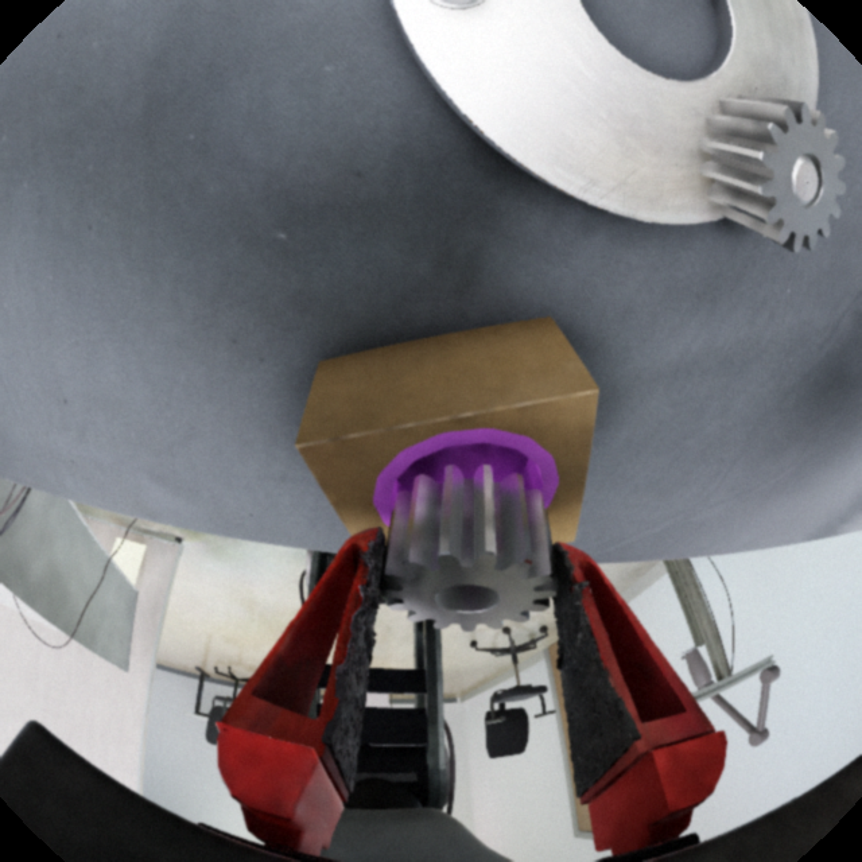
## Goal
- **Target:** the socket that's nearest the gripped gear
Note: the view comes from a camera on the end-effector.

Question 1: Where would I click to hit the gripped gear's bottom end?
(469, 518)
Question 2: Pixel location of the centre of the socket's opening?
(467, 498)
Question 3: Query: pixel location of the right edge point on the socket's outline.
(542, 485)
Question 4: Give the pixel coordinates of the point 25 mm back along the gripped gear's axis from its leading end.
(467, 600)
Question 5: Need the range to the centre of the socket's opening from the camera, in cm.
11.2 cm
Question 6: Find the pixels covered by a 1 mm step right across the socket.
3.5
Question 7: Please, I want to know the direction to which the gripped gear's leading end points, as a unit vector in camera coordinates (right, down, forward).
[0.08, -0.63, 0.77]
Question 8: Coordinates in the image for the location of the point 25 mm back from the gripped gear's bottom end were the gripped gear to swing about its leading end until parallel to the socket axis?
(481, 602)
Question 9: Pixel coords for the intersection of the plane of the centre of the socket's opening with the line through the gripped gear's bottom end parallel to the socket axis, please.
(466, 497)
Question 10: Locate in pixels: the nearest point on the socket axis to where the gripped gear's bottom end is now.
(470, 518)
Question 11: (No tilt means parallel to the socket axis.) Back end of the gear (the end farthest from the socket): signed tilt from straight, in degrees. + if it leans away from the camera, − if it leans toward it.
-4°
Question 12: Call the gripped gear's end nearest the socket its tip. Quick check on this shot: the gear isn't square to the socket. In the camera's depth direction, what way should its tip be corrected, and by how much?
Toward the camera, 4°
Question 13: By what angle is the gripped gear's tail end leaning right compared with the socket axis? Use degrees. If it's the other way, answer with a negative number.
-7
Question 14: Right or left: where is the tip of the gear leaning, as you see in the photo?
right
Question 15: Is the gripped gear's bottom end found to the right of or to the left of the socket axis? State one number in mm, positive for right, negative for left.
-0.3
